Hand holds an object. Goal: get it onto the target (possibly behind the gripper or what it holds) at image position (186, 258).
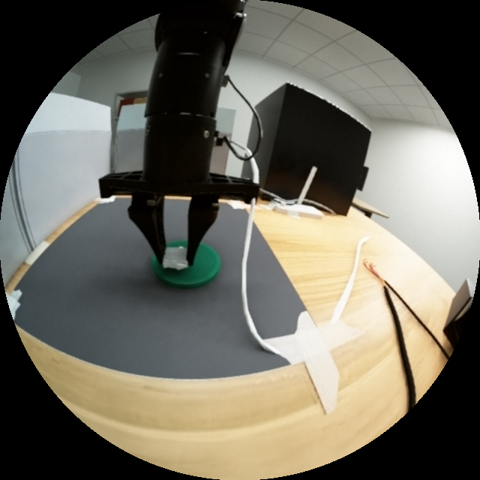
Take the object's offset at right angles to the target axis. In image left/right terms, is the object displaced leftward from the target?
Yes
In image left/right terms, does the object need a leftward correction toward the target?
No
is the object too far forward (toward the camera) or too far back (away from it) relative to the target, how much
too far forward, 16 mm
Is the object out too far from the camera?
No
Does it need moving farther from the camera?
Yes.
